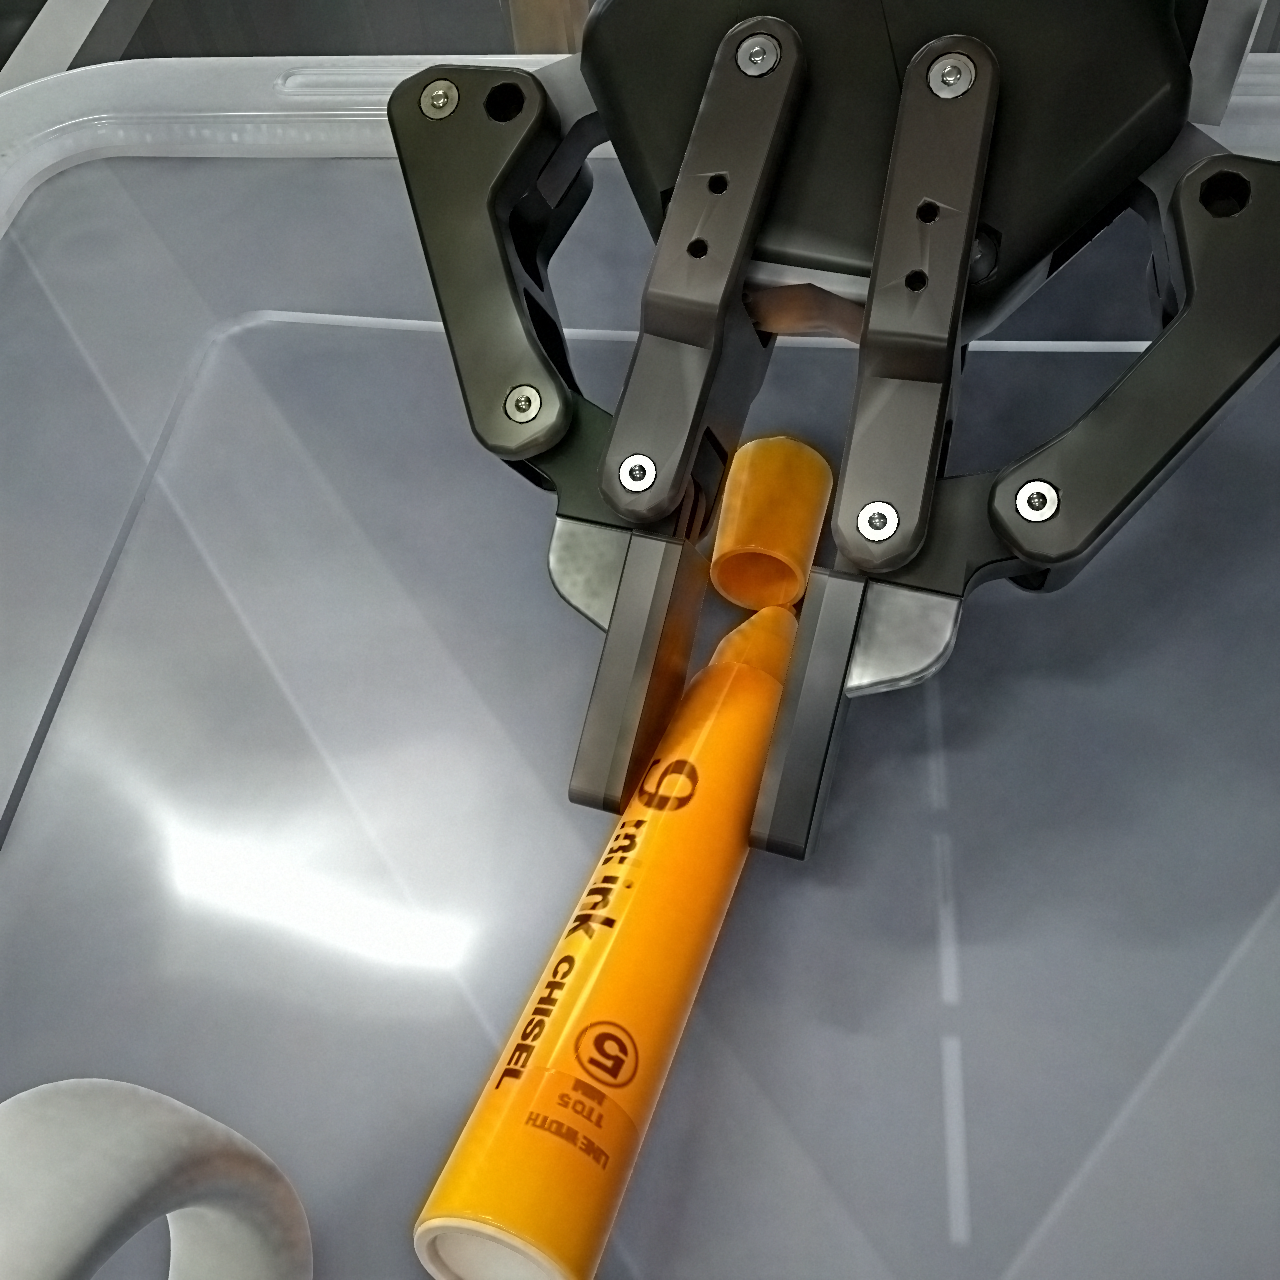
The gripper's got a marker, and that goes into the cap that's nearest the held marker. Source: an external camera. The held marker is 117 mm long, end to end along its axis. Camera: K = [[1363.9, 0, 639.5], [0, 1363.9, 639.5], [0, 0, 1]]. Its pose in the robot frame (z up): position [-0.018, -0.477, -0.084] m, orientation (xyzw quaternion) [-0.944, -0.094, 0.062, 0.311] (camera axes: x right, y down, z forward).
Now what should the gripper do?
Tilt the marker's back end 8° right and 12° to the far side, pivoting on its leading end. Shift the marker 5 mm left. Then guide it straight in.
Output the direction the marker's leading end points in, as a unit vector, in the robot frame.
[0.11, 0.96, -0.25]
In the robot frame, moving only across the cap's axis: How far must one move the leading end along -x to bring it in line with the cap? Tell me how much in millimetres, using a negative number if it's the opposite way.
5
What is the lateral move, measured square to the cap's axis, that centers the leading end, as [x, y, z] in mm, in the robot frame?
[-4.8, 0.0, 0.7]
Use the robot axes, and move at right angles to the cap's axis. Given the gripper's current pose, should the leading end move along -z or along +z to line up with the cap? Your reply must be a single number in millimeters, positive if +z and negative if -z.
1
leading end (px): [782, 606]
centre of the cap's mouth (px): [757, 580]
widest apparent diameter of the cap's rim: 83 px
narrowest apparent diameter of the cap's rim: 53 px
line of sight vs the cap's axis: 50°
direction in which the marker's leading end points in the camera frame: [0.33, -0.59, 0.73]
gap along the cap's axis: 4 mm
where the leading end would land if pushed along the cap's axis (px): [786, 587]
